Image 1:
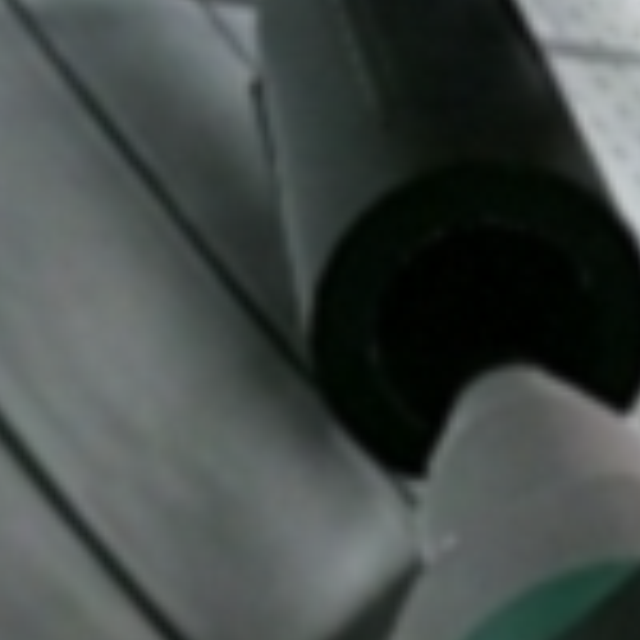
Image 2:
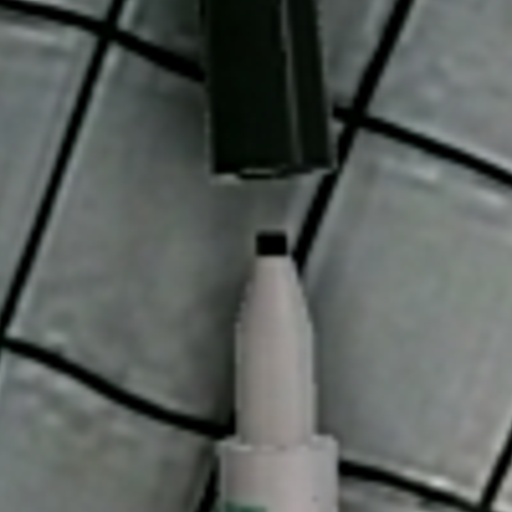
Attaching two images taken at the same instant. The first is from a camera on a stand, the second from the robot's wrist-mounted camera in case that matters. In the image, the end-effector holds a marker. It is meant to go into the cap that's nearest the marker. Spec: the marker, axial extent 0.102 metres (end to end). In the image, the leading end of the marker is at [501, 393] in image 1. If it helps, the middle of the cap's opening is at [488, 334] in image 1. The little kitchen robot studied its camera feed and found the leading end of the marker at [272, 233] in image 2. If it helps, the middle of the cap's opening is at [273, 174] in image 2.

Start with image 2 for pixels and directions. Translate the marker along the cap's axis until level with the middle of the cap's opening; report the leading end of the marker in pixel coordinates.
[267, 175]
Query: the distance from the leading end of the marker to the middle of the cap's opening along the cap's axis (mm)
7.6 mm
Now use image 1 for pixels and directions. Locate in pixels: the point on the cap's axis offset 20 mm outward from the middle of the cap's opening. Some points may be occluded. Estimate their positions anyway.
[561, 535]
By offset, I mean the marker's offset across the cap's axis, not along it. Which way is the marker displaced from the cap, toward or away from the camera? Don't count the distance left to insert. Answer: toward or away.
toward
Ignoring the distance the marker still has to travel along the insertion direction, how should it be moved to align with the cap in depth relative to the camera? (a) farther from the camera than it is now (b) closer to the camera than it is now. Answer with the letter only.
a
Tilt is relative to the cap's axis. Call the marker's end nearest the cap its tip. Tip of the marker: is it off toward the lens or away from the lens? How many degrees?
Away from the lens, 3°
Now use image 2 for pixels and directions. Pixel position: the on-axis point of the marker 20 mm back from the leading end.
[275, 386]
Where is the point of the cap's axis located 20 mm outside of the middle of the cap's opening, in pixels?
[285, 327]
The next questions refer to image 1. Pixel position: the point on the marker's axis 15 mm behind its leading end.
[552, 534]
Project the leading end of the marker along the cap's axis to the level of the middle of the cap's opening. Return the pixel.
[476, 323]
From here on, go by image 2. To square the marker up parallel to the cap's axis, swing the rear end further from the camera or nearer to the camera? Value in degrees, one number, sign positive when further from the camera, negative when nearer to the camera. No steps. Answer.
+1
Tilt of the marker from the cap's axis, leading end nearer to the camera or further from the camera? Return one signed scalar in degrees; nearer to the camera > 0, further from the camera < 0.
-1
